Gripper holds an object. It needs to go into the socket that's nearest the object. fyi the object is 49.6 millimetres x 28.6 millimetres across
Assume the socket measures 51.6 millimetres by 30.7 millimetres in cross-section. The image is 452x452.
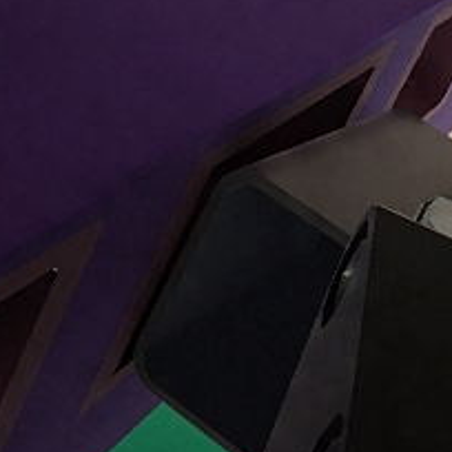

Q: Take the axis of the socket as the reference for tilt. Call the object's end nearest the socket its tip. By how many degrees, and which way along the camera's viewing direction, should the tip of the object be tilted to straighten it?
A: 3.6° toward the camera
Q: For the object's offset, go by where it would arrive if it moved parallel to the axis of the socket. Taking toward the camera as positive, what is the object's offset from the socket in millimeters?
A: 5 mm
